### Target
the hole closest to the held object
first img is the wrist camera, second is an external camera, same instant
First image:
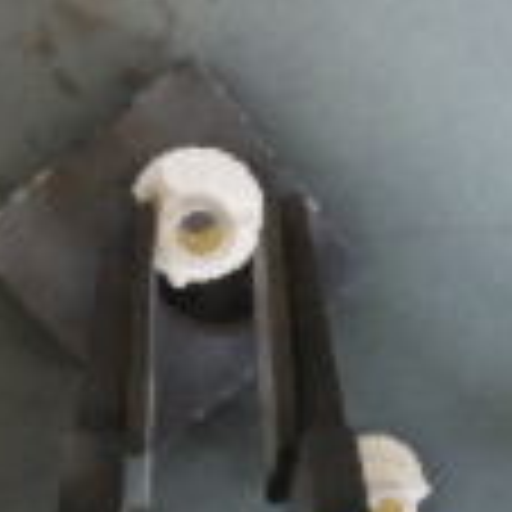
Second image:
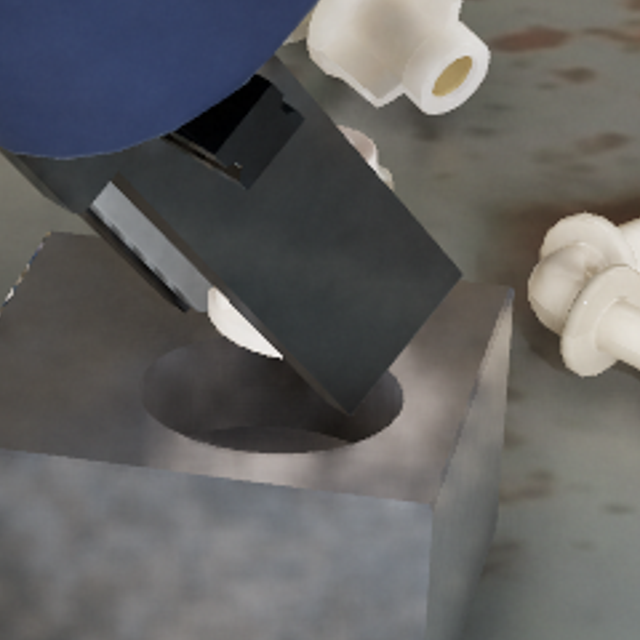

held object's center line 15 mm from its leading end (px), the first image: (198, 229)
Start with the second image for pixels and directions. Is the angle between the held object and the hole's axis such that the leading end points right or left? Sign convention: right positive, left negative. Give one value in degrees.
4
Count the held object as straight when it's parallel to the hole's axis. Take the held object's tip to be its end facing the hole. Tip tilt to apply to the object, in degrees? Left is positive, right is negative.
+4°
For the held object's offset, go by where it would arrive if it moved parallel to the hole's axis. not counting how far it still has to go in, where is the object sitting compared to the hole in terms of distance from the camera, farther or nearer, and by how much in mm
farther, 10.0 mm
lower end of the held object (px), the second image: (321, 306)
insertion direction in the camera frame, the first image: [-0.13, -0.16, 0.98]
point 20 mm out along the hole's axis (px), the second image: (278, 217)
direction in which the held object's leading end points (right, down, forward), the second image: [0.03, 0.85, 0.53]
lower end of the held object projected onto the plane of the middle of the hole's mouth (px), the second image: (318, 352)
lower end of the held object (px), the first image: (197, 213)
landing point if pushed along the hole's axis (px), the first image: (196, 210)
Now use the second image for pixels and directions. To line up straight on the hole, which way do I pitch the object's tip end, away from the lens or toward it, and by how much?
Toward the lens, 4°
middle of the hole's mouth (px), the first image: (221, 264)
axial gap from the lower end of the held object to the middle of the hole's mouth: 5.4 mm
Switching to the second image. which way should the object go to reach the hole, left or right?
left
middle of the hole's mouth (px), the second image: (271, 392)
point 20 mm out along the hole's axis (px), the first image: (225, 281)
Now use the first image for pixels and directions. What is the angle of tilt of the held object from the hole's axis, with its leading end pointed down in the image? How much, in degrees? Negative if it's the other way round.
-5
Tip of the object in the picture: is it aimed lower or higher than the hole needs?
higher
